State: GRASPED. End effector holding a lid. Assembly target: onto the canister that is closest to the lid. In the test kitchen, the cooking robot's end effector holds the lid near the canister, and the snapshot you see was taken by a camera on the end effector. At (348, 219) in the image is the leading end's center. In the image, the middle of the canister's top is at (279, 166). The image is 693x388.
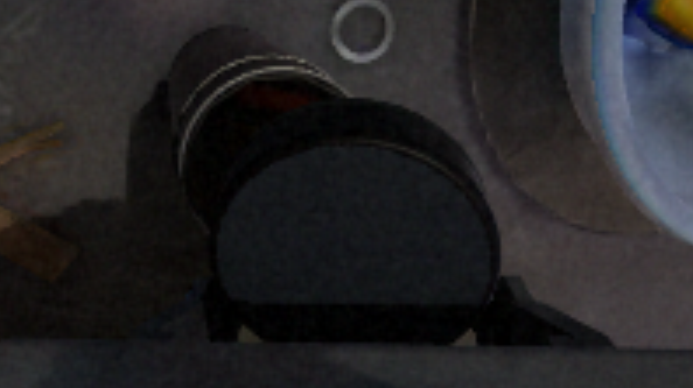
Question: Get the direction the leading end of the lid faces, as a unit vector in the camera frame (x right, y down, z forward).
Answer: [0.16, -0.40, 0.90]
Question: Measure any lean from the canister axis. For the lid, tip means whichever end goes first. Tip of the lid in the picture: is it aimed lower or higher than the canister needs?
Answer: higher
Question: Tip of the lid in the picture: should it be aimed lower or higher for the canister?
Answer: lower
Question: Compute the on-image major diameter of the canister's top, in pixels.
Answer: 202 px
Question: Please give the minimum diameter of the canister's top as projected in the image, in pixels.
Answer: 186 px
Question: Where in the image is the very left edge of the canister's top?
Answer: (176, 172)
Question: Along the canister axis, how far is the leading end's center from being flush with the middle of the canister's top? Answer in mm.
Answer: Hard to tell at this size: roughly 30 to 53 mm. A closer look would settle it.
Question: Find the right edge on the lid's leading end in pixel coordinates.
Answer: (484, 234)
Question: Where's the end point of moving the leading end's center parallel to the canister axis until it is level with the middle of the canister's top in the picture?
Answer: (307, 169)
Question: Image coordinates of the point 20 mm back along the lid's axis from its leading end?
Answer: (348, 258)
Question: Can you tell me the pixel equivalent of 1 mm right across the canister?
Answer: 2.5
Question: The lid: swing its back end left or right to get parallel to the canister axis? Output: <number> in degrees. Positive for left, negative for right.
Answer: -19
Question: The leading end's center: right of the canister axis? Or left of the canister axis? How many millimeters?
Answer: Right, 11.8 mm
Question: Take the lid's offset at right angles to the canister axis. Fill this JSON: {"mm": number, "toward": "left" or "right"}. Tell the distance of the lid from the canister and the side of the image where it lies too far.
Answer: {"mm": 11.8, "toward": "right"}
